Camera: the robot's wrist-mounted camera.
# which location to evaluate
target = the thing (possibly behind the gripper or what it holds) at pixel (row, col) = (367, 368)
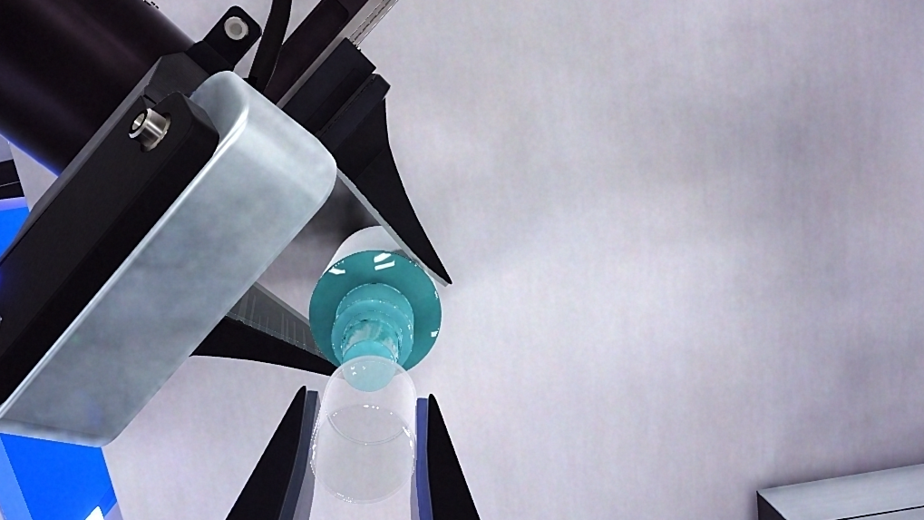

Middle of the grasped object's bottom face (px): (370, 400)
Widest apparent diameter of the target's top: 55 px
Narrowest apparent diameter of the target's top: 52 px
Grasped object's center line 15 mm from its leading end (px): (366, 430)
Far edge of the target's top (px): (364, 392)
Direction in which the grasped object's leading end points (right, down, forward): [-0.03, -0.12, 0.99]
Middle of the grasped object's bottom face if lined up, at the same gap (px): (361, 409)
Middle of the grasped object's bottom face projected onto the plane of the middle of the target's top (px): (375, 359)
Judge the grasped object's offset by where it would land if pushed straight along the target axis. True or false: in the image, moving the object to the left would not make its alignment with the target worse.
True
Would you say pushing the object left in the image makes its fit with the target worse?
No
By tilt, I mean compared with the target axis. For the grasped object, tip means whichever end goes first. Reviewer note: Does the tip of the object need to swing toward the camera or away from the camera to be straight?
The tip needs to swing 3° toward the camera.
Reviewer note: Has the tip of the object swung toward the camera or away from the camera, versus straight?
The tip has swung 3° away from the camera.
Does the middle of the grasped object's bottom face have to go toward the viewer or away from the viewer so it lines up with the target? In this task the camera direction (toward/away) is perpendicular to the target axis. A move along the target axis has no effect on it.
Away
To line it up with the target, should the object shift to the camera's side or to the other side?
the other side
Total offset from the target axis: 3.0 mm
